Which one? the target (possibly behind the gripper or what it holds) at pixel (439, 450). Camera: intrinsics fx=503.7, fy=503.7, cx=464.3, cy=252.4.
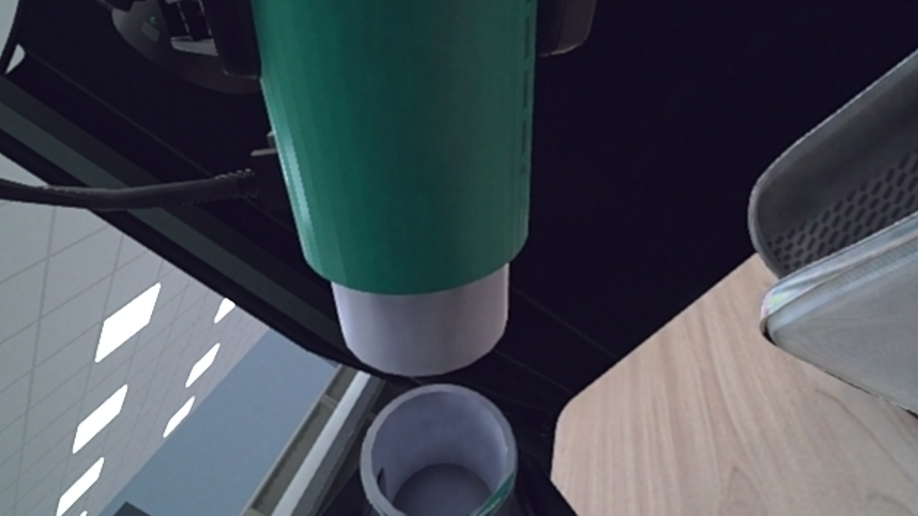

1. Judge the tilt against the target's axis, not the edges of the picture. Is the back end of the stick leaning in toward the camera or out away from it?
away
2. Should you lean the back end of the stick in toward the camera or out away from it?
toward
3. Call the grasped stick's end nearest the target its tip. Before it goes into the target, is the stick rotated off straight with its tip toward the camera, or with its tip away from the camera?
It's rotated with its tip toward the camera.
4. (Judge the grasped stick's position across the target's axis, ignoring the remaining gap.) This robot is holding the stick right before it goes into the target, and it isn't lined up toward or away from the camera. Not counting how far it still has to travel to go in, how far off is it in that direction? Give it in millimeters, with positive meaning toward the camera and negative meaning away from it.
-3 mm
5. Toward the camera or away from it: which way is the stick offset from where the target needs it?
Away
